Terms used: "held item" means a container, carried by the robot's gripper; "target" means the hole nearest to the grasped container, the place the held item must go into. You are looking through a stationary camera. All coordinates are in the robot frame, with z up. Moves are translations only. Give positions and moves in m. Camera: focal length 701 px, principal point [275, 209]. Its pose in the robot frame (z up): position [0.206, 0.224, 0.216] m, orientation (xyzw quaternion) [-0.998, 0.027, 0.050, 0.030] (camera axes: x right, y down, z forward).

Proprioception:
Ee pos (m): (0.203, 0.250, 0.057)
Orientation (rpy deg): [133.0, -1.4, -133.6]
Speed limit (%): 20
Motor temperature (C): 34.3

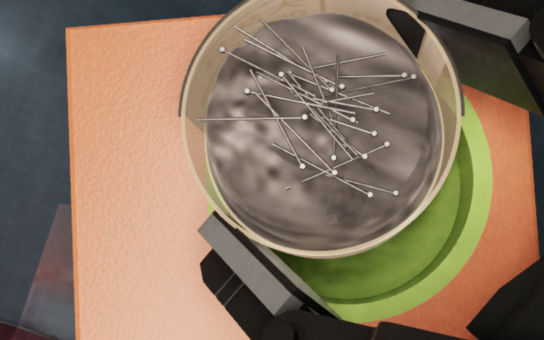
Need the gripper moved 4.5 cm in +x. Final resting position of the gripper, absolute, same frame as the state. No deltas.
(0.248, 0.250, 0.057)
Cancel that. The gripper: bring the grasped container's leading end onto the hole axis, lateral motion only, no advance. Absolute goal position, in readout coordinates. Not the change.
(0.208, 0.240, 0.057)
